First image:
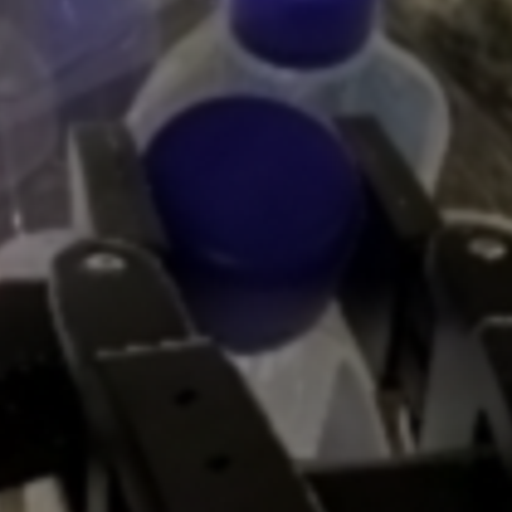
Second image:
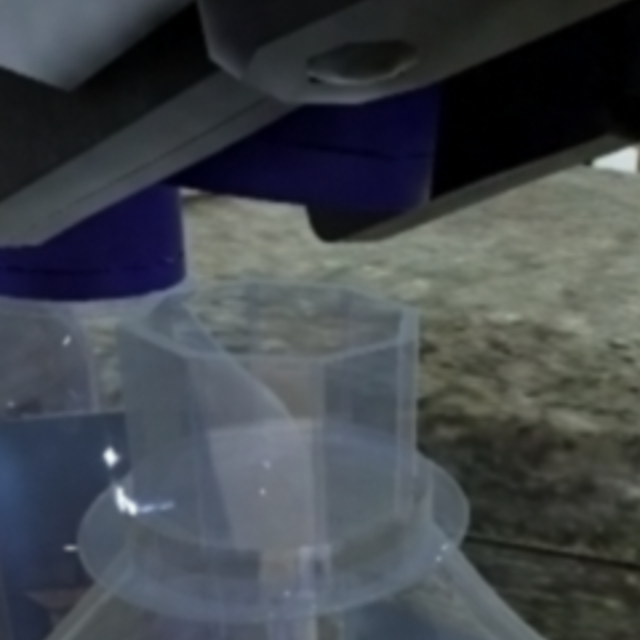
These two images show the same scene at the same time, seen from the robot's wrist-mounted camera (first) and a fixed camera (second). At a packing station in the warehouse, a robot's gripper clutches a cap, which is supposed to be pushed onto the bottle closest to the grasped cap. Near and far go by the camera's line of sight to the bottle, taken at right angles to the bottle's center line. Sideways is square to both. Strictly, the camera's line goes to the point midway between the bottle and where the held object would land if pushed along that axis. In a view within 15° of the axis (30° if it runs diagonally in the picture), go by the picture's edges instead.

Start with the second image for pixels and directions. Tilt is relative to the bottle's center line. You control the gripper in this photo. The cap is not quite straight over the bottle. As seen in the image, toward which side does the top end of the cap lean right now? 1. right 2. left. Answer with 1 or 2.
1

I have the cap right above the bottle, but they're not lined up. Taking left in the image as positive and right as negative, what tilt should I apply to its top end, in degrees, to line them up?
5°

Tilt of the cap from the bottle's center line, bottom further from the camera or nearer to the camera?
nearer

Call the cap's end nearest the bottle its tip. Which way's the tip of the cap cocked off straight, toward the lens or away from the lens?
Toward

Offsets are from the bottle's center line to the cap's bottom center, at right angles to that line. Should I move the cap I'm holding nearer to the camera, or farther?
I should move it nearer.

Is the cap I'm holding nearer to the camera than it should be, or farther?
It's farther than it should be.

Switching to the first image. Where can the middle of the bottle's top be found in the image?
[223, 334]

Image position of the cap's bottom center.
[231, 261]

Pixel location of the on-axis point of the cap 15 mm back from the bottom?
[248, 198]

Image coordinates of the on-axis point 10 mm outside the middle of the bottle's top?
[226, 297]

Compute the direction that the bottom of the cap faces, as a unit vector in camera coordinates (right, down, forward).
[0.00, 0.61, 0.80]

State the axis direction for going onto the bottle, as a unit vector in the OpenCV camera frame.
[0.09, 0.62, 0.78]

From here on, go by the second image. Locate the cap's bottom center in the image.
[248, 173]

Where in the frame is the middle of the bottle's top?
[281, 315]

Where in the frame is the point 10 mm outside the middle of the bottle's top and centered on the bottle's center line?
[277, 194]

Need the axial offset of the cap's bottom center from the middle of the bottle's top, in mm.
10.8 mm

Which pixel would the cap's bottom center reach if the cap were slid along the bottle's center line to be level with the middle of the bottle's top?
[254, 298]

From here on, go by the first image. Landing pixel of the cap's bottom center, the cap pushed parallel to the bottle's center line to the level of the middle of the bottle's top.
[228, 302]

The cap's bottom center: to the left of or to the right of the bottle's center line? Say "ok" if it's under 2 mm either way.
ok

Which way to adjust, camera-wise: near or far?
Near.

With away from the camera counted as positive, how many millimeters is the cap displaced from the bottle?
5.3 mm
